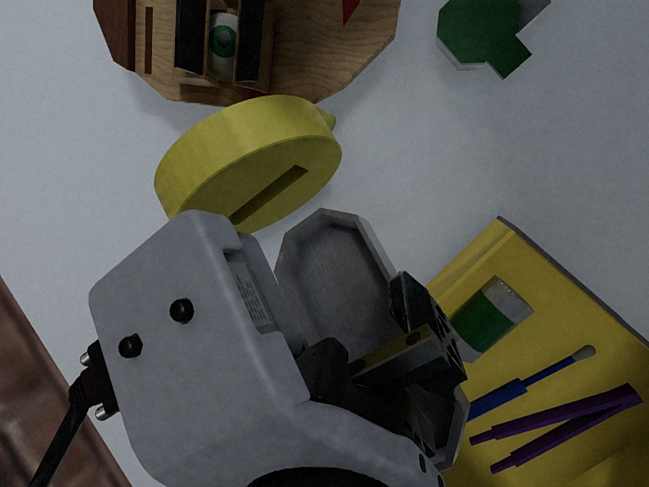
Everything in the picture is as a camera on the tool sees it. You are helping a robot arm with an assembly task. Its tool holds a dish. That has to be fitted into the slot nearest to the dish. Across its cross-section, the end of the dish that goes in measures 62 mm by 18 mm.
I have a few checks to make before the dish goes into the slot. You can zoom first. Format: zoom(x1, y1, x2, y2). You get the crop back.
zoom(170, 100, 540, 470)
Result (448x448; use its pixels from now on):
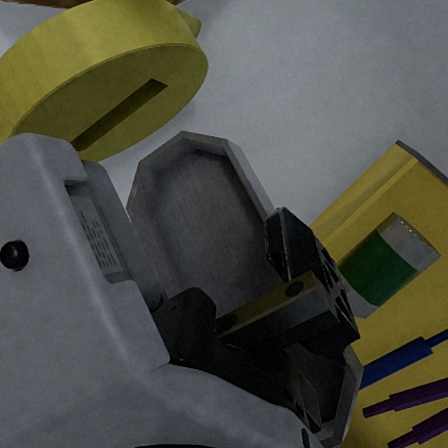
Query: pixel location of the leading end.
(169, 150)
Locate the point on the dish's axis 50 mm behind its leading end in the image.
(210, 237)
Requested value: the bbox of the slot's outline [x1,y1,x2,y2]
[60, 78, 168, 151]
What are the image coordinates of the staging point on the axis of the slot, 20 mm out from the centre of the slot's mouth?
(131, 149)
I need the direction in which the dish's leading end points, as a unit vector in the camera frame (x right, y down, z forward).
[-0.40, -0.83, 0.38]
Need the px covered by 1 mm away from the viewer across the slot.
0.7
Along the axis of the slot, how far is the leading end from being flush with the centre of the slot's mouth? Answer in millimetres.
31 mm
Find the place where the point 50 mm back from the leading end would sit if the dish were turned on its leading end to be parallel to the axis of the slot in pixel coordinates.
(218, 236)
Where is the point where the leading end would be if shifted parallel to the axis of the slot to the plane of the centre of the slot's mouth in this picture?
(140, 100)
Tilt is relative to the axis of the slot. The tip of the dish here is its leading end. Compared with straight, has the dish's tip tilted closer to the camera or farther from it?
Farther from the camera.
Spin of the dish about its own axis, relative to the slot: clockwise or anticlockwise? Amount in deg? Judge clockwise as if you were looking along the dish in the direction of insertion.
0°
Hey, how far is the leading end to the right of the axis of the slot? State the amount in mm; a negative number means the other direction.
16
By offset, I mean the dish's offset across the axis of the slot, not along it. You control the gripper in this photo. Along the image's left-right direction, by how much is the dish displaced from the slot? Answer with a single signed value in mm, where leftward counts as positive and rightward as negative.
-16 mm
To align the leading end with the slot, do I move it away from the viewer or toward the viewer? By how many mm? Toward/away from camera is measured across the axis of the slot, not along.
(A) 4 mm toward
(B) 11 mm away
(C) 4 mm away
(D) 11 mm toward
C
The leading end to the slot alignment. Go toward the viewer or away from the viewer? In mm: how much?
Away, 4 mm
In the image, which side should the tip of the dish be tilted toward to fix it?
Left
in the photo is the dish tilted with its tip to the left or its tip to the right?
right
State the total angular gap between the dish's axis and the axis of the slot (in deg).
12°
